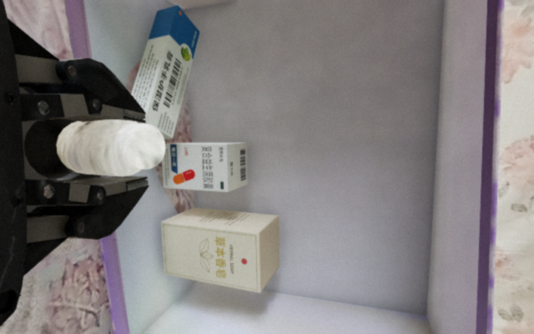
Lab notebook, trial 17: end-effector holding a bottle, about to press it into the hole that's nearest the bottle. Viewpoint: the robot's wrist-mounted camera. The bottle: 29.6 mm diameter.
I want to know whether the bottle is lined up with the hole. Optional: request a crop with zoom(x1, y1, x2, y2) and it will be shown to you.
zoom(0, 20, 210, 230)
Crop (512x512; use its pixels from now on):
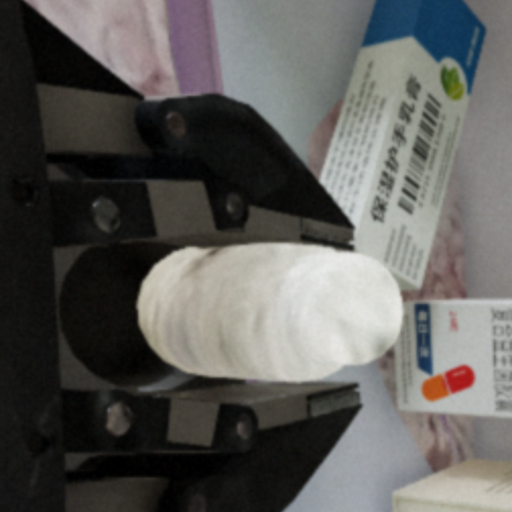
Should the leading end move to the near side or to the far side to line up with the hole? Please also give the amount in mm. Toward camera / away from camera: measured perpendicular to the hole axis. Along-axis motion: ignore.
near side, 9.5 mm
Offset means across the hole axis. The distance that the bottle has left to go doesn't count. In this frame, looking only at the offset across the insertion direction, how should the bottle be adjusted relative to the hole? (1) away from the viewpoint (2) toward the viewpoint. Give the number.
2
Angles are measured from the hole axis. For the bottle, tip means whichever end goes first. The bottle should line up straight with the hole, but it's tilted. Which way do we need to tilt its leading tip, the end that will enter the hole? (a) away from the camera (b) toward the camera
b
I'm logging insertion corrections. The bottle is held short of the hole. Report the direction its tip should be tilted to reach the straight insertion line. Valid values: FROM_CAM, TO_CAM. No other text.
TO_CAM
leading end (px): (204, 311)
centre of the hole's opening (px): (152, 311)
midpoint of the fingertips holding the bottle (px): (294, 318)
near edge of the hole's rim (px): (57, 311)
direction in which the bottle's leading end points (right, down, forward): [-0.87, -0.03, 0.50]
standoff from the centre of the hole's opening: 3.4 mm
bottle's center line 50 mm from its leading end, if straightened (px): (362, 311)
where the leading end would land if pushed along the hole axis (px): (195, 311)
